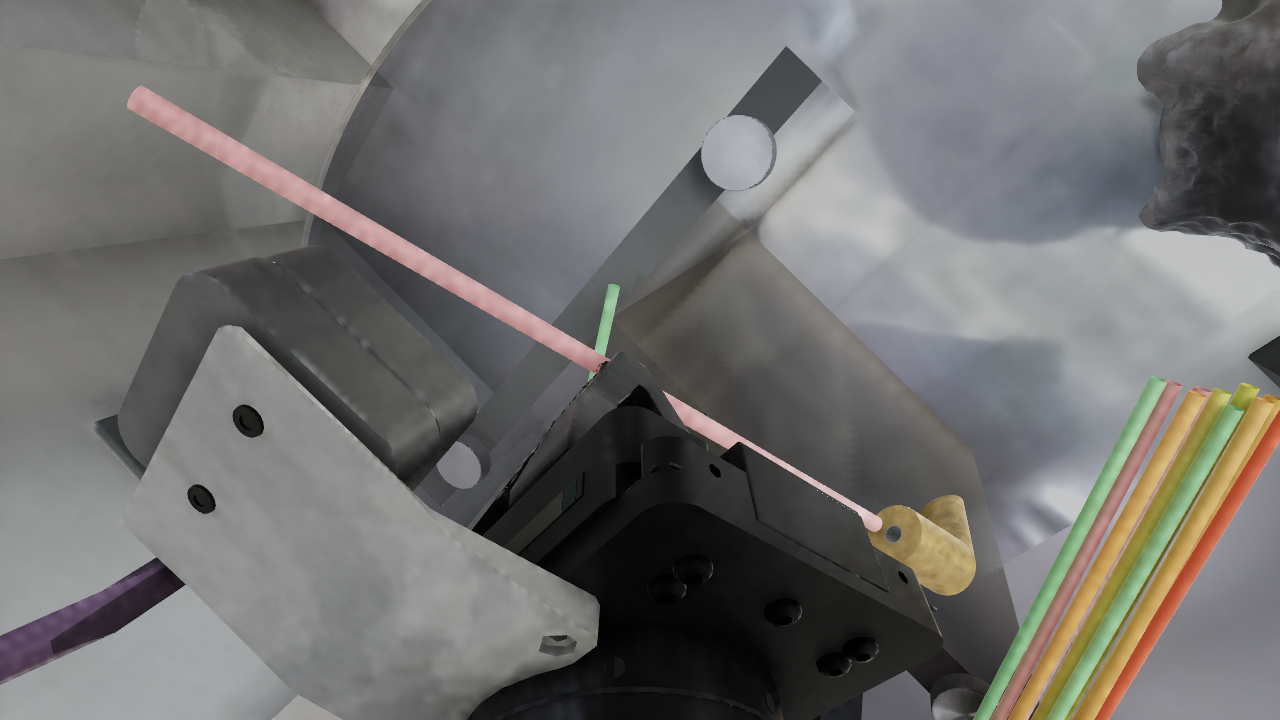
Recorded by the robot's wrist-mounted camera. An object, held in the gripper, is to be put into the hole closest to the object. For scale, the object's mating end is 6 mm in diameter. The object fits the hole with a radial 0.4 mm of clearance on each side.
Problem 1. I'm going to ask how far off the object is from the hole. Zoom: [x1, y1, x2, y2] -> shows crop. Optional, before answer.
[840, 470, 940, 570]
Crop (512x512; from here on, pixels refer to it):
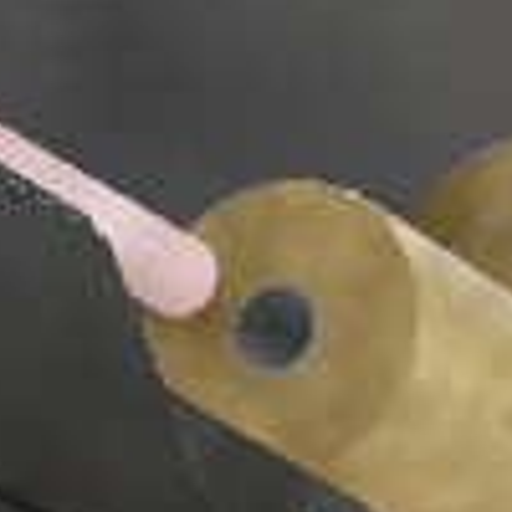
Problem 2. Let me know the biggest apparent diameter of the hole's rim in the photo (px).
87
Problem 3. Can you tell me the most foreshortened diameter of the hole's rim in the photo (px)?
75
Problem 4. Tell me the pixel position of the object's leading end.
(183, 278)
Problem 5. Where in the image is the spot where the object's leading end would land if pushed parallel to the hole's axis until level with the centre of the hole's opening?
(278, 335)
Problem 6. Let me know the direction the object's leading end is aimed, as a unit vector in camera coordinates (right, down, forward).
[0.78, 0.47, 0.41]
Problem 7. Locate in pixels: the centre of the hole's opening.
(274, 328)
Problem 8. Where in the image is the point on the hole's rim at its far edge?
(242, 308)
